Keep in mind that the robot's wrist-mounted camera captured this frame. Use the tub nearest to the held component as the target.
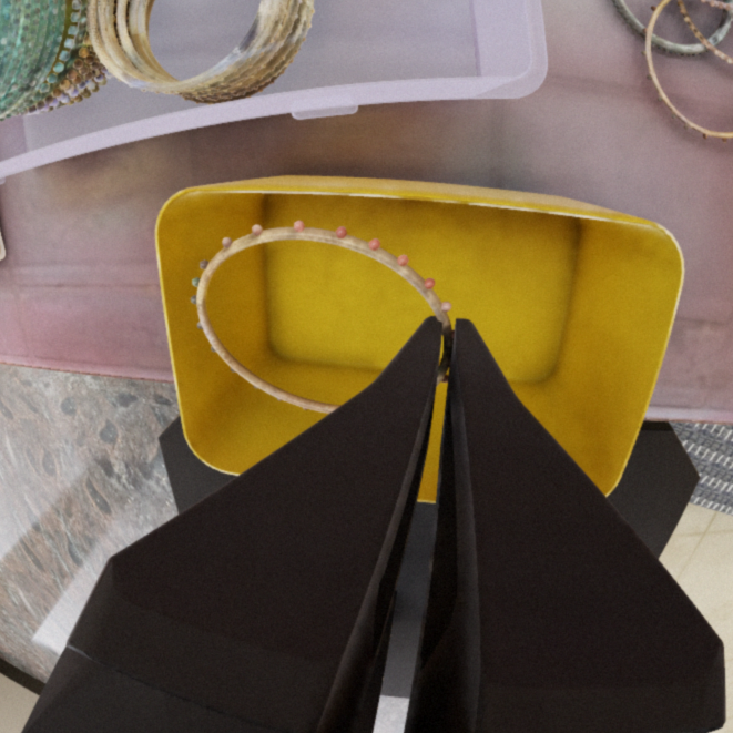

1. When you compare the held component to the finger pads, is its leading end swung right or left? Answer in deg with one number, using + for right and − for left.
0
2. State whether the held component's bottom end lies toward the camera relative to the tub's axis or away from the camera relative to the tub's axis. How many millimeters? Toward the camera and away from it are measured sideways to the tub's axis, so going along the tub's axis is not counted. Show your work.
Leading end at [321, 333], tub at [409, 370]
Gap along the axis ≈ 11.3 mm
Pushed straight in, it lands at [331, 313]
Its miss has a component of 32.5 px toward the camera
Scale that way ≈ 3.87 px/mm
Offset = 32.5 / 3.87 = 8.4 mm
So: Toward, 8.4 mm
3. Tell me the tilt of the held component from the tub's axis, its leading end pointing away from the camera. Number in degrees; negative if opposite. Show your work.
If it were straight, the held component would be seen about 27° from end-on
It's seen about 50° from end-on
Its tail end leans 50 - 27 = 23° away from the camera, so its leading end points toward the camera
So: -23
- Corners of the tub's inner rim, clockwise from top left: [157, 192], [688, 233], [601, 509], [191, 461]
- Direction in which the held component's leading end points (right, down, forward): [0.25, -0.72, 0.64]
